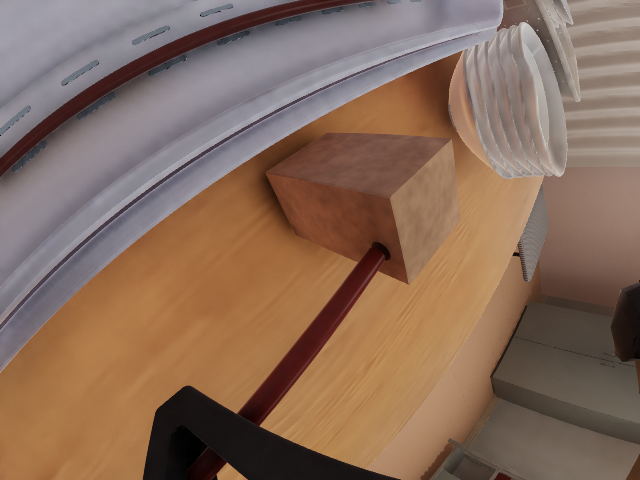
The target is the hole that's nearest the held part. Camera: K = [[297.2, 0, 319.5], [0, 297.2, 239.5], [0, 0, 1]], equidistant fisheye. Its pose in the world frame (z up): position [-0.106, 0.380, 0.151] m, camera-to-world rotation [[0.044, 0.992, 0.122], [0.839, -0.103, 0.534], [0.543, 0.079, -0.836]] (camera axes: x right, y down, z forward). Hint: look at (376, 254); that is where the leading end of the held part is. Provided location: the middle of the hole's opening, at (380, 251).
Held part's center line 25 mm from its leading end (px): (333, 313)
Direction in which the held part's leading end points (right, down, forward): [0.58, -0.63, 0.52]
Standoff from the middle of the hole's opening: 2.4 mm
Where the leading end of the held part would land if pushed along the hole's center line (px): (380, 250)
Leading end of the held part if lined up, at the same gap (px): (376, 255)

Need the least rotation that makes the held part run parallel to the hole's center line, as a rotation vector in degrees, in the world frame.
[8, 5, -2]

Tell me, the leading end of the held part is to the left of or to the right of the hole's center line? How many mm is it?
0.2 mm left

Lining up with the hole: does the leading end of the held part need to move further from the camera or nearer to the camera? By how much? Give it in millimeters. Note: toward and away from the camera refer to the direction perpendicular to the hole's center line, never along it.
0.4 mm further

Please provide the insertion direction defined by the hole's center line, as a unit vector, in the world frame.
[-0.52, 0.85, 0.00]

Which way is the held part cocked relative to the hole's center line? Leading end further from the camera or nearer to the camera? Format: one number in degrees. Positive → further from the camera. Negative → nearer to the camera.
7

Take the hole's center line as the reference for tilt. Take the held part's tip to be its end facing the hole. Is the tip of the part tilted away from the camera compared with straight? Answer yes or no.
yes

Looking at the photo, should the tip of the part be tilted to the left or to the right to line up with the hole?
To the right.

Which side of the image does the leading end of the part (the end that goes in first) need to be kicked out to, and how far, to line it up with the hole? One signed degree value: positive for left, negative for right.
-7°
